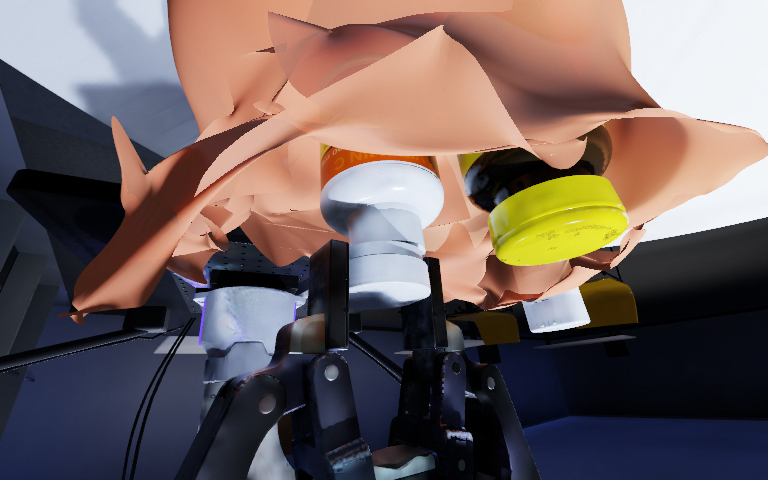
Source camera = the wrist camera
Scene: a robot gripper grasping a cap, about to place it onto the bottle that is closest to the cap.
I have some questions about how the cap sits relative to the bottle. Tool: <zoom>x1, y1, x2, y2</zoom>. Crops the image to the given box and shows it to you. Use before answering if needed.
<zoom>290, 210, 460, 380</zoom>
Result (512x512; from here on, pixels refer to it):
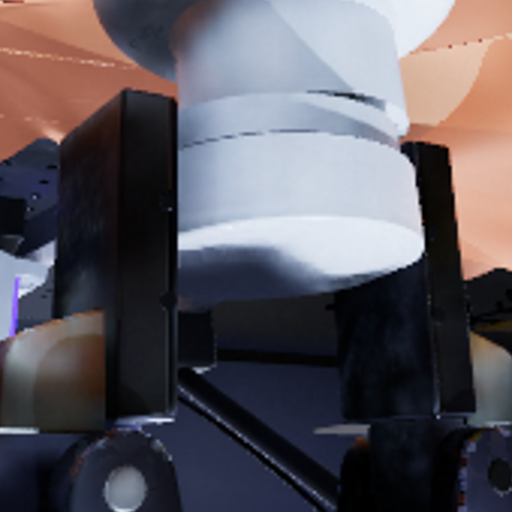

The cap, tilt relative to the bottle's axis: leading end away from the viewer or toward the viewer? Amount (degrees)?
1° away

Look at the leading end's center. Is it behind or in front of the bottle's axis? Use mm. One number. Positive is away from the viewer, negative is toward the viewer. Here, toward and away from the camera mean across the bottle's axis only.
-1.9

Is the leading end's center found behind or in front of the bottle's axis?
in front

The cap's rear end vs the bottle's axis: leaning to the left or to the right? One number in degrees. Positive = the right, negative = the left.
-1

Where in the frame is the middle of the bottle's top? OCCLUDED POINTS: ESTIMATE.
(295, 139)

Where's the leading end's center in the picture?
(265, 148)

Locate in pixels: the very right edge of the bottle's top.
(409, 127)

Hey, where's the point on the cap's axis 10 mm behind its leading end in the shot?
(270, 218)

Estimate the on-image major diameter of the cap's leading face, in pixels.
265

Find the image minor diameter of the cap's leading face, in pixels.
98

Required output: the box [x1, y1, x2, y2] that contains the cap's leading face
[132, 92, 397, 192]

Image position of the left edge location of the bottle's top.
(180, 151)

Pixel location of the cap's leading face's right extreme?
(397, 137)

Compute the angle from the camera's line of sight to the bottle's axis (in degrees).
69

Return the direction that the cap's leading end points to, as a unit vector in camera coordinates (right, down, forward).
[-0.08, -0.90, 0.42]

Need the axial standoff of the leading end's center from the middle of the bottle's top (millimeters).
1.7

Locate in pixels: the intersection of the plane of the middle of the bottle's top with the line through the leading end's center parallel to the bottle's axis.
(264, 137)

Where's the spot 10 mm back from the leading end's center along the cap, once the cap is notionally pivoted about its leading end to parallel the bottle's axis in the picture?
(272, 218)
